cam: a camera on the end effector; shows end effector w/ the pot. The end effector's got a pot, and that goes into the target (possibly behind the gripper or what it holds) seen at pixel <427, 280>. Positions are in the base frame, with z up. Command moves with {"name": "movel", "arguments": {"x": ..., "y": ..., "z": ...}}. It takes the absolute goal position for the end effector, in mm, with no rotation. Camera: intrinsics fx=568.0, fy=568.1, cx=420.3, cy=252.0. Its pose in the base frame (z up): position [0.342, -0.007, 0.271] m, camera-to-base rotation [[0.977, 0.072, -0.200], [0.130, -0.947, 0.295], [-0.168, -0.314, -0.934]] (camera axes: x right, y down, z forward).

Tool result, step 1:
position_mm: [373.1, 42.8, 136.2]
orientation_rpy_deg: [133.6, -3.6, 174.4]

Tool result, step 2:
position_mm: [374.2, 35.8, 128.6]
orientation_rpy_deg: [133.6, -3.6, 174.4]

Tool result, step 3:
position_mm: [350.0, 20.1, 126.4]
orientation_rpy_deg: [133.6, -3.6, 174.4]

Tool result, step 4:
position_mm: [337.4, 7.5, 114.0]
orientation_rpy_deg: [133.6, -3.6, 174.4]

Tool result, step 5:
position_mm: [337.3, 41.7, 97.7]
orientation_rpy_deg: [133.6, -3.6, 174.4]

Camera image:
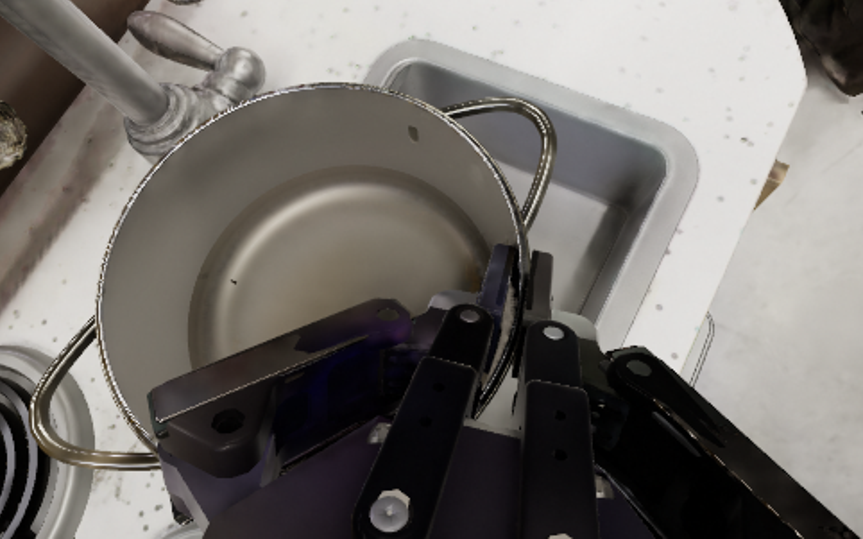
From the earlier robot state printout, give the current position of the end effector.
[337.3, 41.7, 97.7]
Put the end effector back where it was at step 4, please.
{"name": "movel", "arguments": {"x": 337.4, "y": 7.5, "z": 114.0}}
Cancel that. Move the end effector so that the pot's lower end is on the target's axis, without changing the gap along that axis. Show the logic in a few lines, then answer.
Now at [337.3, 41.7, 97.7]
Move by [17.8, 32.0, 0.0]
x: 337.3 + 17.8 = 355.1
y: 41.7 + 32.0 = 73.7
z: 97.7 + 0.0 = 97.7
Final answer: {"name": "movel", "arguments": {"x": 355.1, "y": 73.7, "z": 97.7}}
